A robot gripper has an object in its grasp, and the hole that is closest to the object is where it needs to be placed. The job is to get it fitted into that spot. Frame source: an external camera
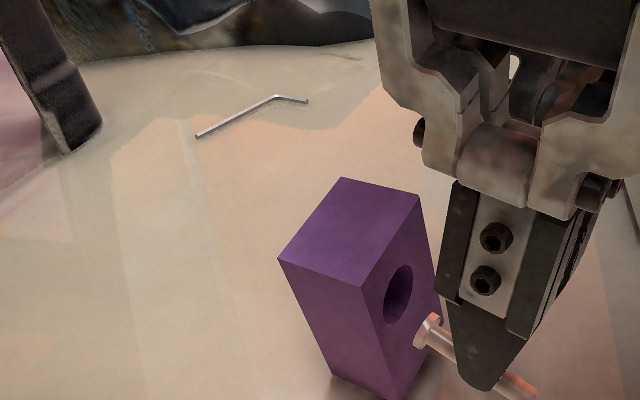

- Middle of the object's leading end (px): [423, 328]
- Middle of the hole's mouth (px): [398, 294]
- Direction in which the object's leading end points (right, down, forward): [-0.77, -0.46, 0.44]
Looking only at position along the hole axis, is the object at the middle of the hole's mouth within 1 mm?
No
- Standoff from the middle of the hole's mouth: 6.0 mm
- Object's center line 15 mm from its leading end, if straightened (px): [480, 349]
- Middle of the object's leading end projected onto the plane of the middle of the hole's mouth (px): [402, 320]
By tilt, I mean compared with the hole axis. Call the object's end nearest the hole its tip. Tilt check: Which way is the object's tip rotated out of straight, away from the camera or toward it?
The tip is rotated 8° toward the camera.
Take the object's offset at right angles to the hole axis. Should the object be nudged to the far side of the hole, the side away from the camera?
No
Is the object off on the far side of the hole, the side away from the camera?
Yes
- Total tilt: 16 degrees
